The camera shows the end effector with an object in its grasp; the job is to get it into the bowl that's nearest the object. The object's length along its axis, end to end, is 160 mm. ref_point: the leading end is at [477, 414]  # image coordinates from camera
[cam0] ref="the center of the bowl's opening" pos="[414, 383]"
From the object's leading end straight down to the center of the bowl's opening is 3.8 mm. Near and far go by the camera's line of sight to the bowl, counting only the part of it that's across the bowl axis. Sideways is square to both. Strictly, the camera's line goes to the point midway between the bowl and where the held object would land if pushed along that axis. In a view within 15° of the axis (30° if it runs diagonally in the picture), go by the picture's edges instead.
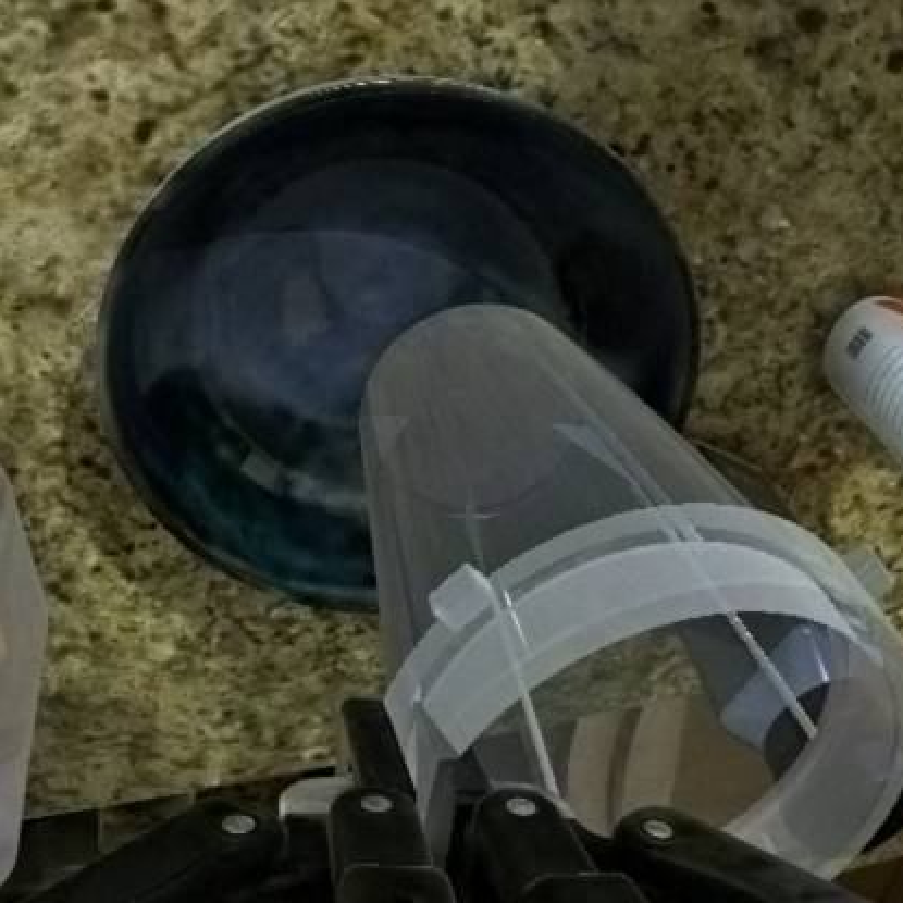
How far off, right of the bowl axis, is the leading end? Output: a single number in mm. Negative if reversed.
+13.5
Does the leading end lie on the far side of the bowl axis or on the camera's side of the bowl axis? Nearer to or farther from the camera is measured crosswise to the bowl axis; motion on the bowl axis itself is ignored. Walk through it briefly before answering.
Leading end at [477, 414], bowl at [414, 383]
Gap along the axis ≈ 3.8 mm
Pushed straight in, it lands at [474, 408]
Its miss has a component of 45.4 px away from the camera
Scale that way ≈ 2.85 px/mm
Offset = 45.4 / 2.85 = 15.9 mm
=> Far side
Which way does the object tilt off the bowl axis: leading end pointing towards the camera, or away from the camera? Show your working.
If it were straight, the object would be seen about 33° from end-on
It's seen about 29° from end-on
Its back end leans 33 - 29 = 4° towards the camera, so its leading end points away from the camera
=> Away
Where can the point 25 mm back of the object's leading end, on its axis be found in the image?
[497, 452]
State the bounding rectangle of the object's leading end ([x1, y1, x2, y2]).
[360, 302, 589, 515]
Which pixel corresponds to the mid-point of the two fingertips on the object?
[391, 752]
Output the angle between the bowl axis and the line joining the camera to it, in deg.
30
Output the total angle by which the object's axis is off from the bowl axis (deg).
5
